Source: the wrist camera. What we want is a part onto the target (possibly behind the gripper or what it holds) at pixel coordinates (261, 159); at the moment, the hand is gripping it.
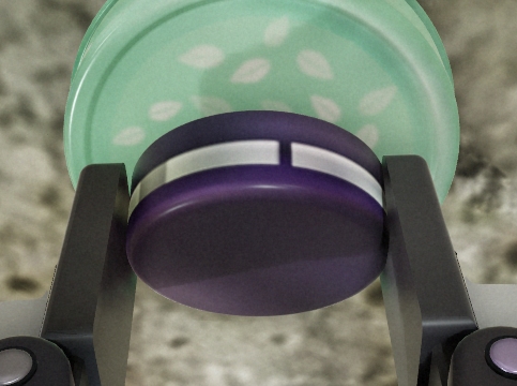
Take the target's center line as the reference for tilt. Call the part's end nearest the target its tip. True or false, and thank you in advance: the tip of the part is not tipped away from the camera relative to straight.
True

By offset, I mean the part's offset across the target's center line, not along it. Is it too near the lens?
Yes
